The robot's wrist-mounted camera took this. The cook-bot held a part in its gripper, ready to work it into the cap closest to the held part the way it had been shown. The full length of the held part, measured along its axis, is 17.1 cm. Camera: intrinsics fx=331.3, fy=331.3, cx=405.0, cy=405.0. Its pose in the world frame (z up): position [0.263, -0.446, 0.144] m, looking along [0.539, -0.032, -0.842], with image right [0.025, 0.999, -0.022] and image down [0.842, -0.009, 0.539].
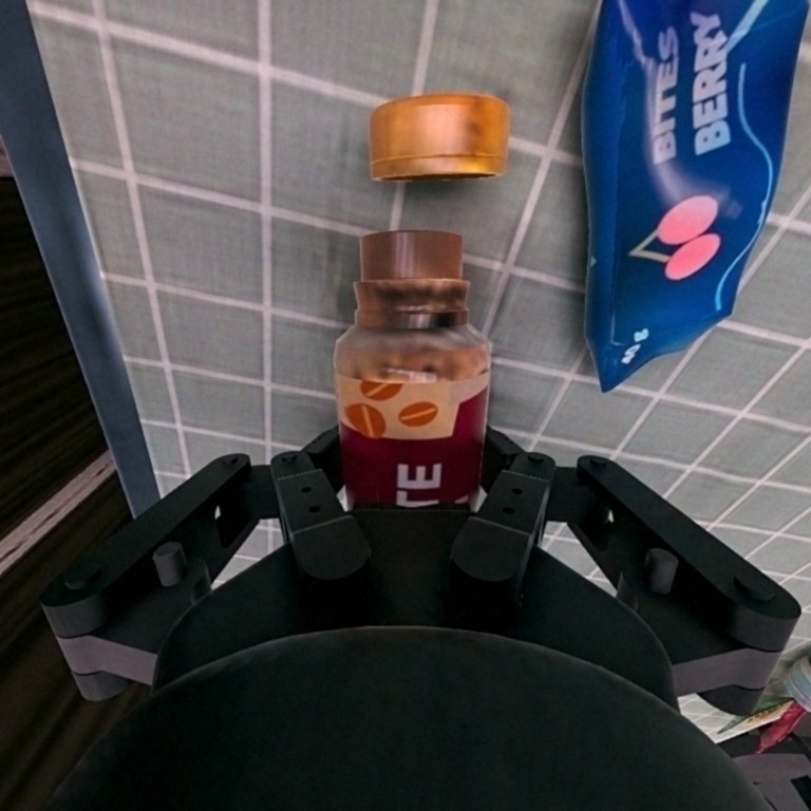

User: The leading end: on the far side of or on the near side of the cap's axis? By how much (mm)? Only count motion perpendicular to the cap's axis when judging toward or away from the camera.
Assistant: Unclear from this view: somewhere between 7 mm to the near side and 13 mm to the far side. A closer look or another angle would help.

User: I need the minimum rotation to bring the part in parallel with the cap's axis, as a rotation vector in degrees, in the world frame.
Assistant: [0, 13, 1]

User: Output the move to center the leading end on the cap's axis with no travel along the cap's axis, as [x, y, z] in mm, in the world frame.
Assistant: [0.0, 7.7, 1.5]

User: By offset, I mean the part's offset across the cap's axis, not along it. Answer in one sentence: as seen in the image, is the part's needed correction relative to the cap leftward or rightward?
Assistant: Its needed correction is rightward.

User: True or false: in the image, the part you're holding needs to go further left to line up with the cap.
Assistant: False

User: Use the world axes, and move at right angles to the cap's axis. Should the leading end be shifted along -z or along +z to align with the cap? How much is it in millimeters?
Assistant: Can't tell exactly from this view: probably between 8 mm -z and 8 mm +z. I'd look again from closer, or from another side.

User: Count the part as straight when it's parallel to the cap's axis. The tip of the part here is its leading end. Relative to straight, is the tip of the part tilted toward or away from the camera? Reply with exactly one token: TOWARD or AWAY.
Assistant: AWAY

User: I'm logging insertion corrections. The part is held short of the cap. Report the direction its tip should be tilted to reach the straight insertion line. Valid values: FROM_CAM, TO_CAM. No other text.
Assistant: TO_CAM

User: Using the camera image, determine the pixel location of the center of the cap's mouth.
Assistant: [437, 177]

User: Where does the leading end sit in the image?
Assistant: [411, 238]

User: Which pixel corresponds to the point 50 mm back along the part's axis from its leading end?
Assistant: [411, 389]

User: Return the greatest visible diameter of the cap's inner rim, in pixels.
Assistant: 118 px

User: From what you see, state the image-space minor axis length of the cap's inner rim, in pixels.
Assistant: 6 px

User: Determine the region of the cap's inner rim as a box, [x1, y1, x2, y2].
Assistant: [380, 173, 497, 180]

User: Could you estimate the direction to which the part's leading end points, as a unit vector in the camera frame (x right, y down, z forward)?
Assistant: [-0.01, -0.95, -0.33]

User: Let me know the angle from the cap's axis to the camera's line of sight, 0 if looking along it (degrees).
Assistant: 88°

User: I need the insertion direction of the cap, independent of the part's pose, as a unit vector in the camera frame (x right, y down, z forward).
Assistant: [-0.03, -0.85, -0.53]

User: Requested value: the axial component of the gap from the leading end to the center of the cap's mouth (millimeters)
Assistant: 16 mm

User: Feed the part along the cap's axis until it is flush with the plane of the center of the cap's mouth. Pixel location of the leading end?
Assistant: [410, 178]

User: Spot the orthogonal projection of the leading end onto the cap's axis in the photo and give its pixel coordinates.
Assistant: [436, 238]
